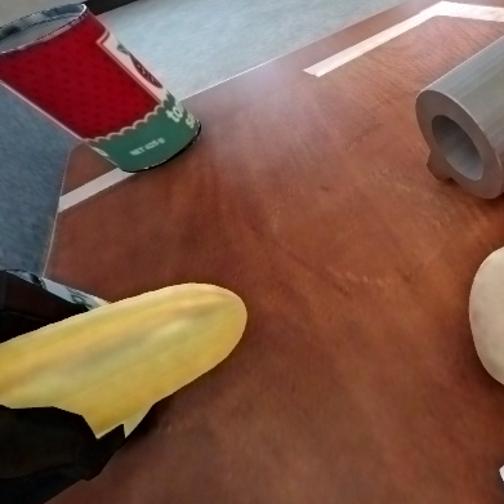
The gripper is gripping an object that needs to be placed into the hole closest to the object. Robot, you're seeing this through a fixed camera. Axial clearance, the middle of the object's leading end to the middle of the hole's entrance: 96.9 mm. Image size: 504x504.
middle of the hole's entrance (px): (456, 149)
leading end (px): (244, 304)
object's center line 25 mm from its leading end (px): (148, 346)
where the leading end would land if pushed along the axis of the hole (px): (454, 143)
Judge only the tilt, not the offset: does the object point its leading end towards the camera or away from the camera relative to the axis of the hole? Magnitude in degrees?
15° away
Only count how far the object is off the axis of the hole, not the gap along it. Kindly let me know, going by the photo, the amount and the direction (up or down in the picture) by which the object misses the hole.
Up, 3 mm
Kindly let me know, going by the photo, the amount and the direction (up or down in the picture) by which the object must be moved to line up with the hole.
Down, 3 mm
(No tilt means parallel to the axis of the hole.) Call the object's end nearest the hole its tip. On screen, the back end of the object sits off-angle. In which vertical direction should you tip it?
Down
